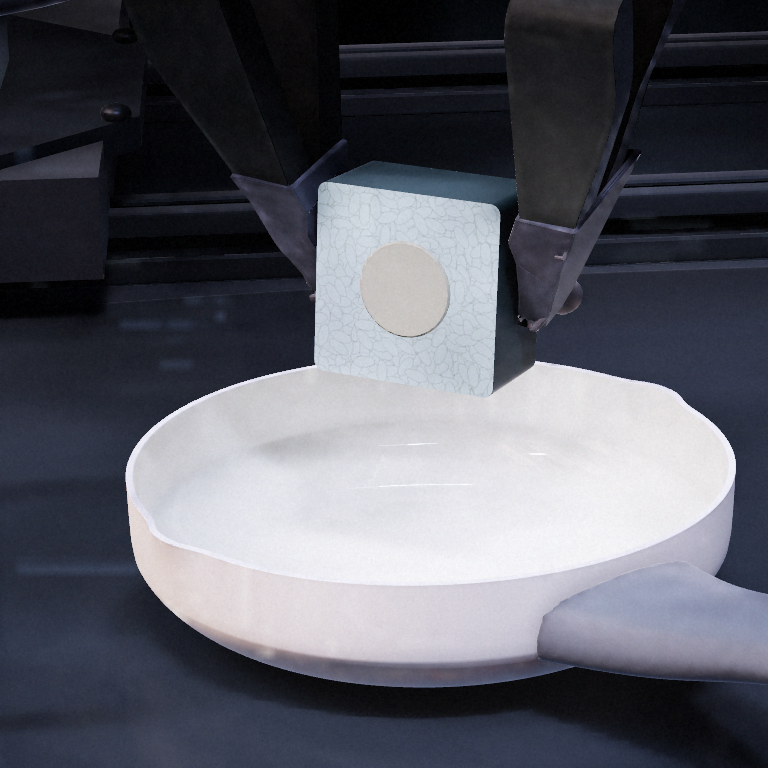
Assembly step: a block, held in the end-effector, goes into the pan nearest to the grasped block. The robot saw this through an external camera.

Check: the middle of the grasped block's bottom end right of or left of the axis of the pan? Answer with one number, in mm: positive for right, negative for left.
0

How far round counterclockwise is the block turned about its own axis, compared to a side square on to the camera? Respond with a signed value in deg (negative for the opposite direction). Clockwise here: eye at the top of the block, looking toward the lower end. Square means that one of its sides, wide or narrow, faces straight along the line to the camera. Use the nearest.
-24

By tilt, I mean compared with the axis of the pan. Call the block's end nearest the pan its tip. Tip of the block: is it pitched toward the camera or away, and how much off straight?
Toward, 3°

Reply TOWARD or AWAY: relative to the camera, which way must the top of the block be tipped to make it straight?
TOWARD
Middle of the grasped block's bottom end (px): (425, 369)
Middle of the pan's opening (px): (425, 458)
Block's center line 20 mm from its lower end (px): (428, 268)
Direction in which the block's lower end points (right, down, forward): [-0.03, 0.95, 0.30]
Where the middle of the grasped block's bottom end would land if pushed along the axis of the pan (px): (426, 459)
